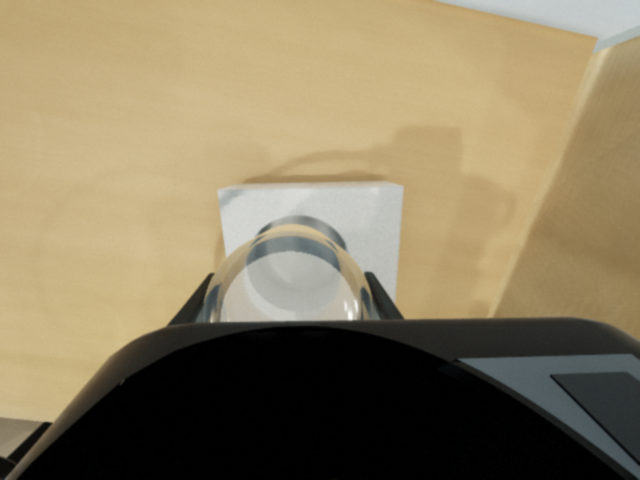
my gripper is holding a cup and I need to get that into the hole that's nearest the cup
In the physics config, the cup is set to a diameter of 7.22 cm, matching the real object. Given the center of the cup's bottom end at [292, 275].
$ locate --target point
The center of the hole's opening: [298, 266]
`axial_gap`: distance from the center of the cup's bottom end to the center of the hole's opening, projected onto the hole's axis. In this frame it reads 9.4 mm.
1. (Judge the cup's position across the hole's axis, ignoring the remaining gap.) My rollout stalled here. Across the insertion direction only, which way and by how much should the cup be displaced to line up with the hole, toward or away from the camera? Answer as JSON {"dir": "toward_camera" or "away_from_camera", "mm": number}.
{"dir": "toward_camera", "mm": 3.7}
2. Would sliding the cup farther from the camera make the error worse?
Yes
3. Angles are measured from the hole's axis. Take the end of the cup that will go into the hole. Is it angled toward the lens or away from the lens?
Away from the lens
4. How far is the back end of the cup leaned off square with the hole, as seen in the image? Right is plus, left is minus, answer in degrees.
2°
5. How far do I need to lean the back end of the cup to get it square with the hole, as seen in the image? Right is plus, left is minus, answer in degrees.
-2°
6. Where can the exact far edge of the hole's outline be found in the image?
[290, 311]
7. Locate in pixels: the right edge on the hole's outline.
[349, 274]
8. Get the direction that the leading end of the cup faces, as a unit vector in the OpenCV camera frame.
[-0.09, -0.06, 0.99]
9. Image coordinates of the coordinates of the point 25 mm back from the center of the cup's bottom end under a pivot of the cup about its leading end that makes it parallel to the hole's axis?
[289, 292]
